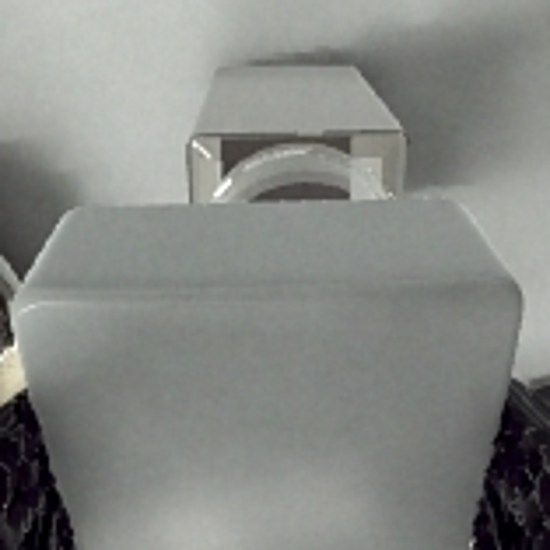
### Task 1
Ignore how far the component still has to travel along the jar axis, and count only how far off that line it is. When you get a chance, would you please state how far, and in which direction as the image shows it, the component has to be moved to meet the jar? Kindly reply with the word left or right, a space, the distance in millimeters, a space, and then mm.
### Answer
right 8.6 mm

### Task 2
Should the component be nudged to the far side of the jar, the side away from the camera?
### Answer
Yes

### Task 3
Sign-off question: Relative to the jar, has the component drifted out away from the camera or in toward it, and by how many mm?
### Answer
In toward the camera, 12.6 mm

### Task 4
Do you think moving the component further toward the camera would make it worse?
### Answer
Yes
